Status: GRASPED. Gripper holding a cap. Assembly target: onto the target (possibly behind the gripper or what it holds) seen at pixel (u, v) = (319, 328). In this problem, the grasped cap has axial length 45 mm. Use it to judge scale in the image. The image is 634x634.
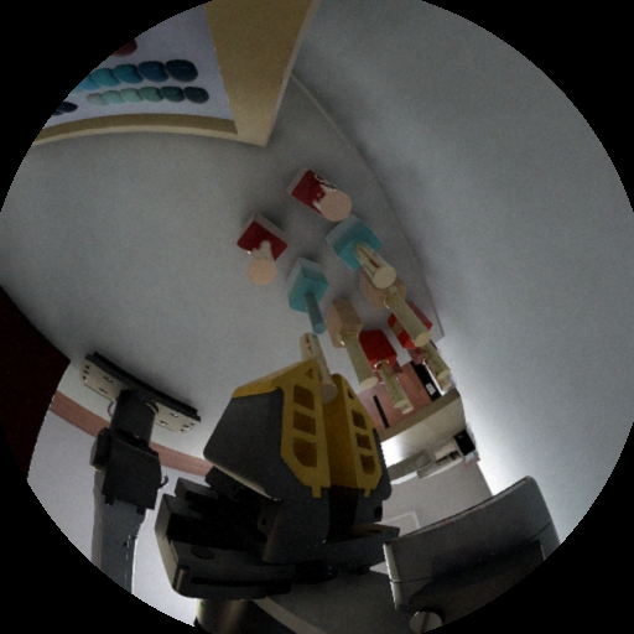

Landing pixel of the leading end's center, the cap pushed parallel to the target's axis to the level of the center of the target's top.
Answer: (307, 334)
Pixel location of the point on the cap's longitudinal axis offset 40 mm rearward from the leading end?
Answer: (320, 387)
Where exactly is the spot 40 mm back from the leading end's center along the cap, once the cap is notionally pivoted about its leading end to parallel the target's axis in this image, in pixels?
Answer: (322, 394)
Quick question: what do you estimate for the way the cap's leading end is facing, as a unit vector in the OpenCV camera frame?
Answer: [-0.18, -0.49, 0.85]
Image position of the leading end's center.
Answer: (308, 340)
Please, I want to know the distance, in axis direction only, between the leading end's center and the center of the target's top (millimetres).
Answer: 6 mm
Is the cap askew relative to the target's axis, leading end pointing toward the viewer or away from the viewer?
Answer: away
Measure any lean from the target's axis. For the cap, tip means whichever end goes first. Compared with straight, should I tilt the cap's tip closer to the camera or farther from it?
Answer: Closer to the camera.
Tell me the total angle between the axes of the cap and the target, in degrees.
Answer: 8°
